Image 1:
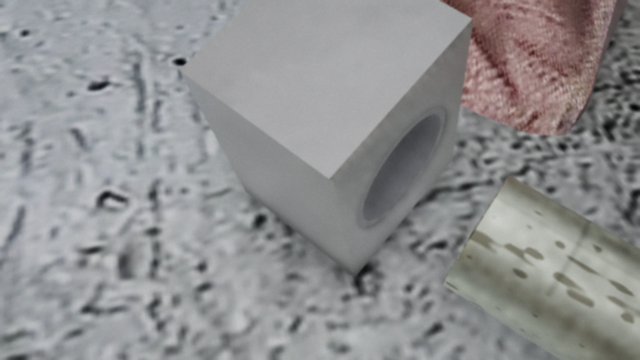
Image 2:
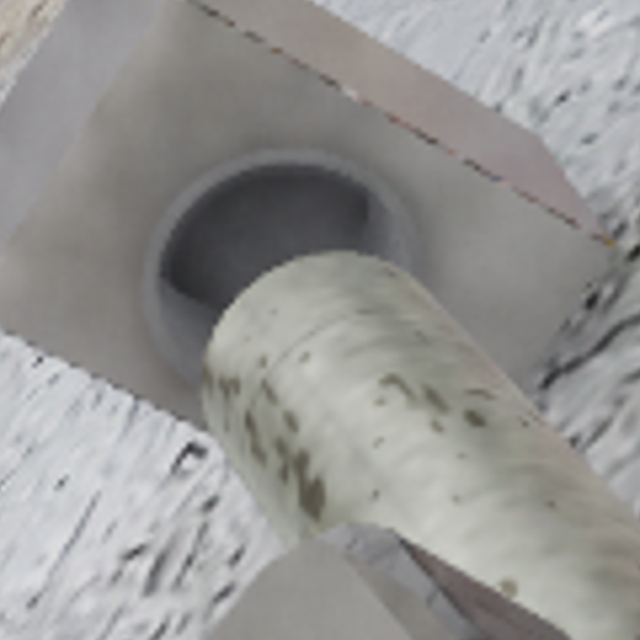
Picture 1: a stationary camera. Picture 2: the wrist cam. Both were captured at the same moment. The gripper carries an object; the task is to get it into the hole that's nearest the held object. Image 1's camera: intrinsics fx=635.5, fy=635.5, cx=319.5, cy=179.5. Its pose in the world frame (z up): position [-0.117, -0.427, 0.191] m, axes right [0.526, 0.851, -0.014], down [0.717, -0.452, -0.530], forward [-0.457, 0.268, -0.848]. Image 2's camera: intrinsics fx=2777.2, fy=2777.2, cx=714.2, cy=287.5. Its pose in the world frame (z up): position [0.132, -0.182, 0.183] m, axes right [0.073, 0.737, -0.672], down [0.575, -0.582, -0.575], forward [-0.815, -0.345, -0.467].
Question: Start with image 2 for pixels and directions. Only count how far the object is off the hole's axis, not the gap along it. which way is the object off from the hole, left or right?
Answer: right
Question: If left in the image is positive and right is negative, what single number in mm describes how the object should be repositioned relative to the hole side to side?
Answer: +1 mm
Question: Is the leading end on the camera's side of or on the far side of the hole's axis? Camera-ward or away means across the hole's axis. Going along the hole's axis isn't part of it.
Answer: far side
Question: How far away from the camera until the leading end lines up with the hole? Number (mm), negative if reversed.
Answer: -3
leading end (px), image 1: [475, 229]
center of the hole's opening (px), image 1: [402, 168]
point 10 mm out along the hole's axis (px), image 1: [432, 188]
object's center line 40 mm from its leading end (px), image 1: [617, 315]
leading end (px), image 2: [327, 373]
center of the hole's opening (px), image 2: [284, 281]
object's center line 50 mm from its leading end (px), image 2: [447, 527]
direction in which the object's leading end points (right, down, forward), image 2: [-0.40, -0.33, 0.85]
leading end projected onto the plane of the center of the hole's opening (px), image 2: [297, 300]
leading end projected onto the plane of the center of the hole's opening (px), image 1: [399, 177]
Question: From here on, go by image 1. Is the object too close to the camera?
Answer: No.
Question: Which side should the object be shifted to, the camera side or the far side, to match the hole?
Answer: The camera side, 2 mm.
